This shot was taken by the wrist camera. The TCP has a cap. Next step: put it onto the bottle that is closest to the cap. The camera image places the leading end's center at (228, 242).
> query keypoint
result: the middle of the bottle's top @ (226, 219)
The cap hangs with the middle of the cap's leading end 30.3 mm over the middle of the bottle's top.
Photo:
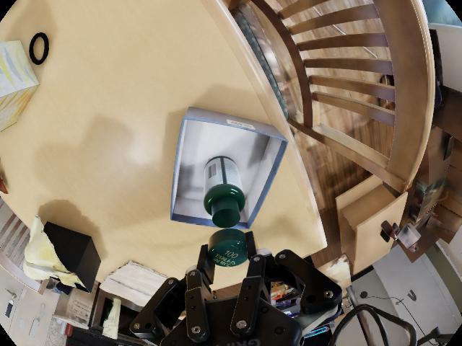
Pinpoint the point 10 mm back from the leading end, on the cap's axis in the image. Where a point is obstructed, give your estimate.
(229, 249)
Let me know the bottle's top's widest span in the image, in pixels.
28
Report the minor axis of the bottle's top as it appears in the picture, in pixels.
19
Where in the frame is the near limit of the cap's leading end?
(226, 228)
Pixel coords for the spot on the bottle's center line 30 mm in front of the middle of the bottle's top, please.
(229, 240)
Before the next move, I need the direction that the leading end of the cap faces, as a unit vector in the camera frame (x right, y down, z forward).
[-0.09, -0.46, 0.89]
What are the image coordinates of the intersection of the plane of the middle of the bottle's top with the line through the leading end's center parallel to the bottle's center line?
(225, 220)
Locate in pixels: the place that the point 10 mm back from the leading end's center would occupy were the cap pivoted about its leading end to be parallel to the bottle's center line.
(229, 250)
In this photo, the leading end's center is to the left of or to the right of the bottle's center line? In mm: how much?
1 mm left
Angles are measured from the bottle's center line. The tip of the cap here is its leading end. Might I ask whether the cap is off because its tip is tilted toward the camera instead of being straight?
No
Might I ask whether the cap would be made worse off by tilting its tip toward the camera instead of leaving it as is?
No
